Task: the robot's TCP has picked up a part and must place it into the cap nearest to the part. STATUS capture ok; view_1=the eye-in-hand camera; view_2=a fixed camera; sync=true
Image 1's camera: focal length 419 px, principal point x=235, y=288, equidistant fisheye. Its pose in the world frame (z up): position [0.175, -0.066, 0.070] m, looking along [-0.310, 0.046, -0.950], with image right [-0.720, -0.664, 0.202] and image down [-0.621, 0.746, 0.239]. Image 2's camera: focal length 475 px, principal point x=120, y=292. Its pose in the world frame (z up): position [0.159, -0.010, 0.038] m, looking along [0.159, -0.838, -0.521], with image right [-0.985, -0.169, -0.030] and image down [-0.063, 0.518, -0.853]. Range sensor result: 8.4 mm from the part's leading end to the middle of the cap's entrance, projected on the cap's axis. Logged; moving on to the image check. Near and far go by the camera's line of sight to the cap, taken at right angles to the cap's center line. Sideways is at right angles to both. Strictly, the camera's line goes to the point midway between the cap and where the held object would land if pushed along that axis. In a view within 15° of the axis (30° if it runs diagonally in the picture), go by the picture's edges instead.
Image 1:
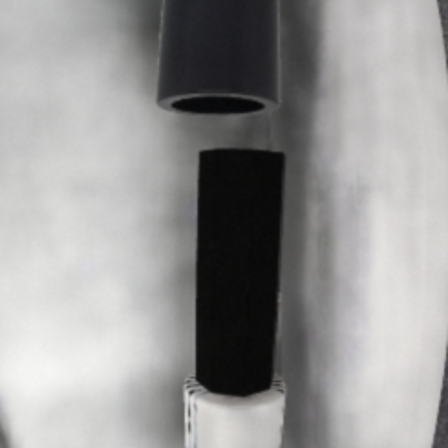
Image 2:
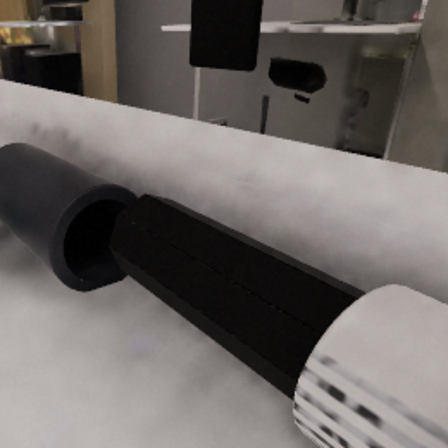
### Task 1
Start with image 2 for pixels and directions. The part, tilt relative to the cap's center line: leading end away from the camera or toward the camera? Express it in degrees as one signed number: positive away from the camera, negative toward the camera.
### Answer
+1

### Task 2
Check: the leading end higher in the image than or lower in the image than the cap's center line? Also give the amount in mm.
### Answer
Higher, 4.9 mm

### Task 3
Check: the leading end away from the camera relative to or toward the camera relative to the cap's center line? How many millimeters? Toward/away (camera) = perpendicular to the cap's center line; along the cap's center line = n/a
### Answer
Away, 0.5 mm
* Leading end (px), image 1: x=243, y=153
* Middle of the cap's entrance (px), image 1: x=218, y=103
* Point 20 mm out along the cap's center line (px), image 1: x=215, y=224
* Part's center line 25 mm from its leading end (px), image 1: x=237, y=308
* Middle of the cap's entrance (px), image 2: x=101, y=240
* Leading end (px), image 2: x=145, y=234
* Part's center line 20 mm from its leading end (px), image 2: x=229, y=286
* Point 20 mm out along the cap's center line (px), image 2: x=170, y=289
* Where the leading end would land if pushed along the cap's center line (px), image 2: x=118, y=218
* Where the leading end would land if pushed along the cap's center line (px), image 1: x=244, y=101

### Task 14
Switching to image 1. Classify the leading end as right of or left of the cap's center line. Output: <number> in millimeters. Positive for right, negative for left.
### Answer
+4.2

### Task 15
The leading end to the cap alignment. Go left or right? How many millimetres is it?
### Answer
Left, 4.2 mm

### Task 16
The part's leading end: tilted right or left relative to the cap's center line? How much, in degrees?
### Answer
Right, 1°
